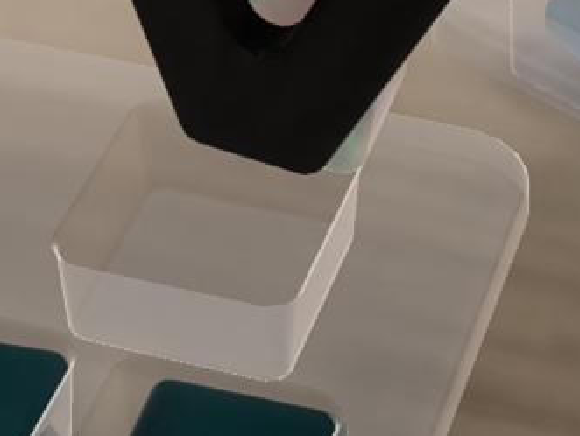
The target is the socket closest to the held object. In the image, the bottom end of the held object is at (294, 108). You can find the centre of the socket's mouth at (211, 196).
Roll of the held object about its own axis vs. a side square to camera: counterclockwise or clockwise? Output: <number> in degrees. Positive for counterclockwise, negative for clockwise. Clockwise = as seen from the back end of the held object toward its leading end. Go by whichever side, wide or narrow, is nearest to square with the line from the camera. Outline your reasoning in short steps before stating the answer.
Across its leading end, its midline runs from (208, 85) to (381, 131)
Square to the camera, that would run from (205, 94) to (384, 122)
So it's rolled about 11° clockwise
Answer: -11
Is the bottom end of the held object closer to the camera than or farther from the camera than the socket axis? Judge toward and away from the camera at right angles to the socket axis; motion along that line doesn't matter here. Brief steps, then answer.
Leading end at (294, 108), socket at (211, 196)
Gap along the axis ≈ 14.8 mm
Pushed straight in, it lands at (294, 218)
Its miss has a component of 22.8 px closer to the camera
Scale that way ≈ 6.01 px/mm
Offset = 22.8 / 6.01 = 3.8 mm
Answer: Closer
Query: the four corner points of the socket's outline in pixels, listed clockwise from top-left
(142, 94), (371, 140), (289, 311), (43, 255)
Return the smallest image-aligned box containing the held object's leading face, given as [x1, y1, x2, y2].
[178, 36, 404, 187]
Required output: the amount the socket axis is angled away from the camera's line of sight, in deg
50°
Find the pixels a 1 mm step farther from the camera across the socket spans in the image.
5.9
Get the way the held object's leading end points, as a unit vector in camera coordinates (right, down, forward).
[-0.10, 0.82, 0.57]
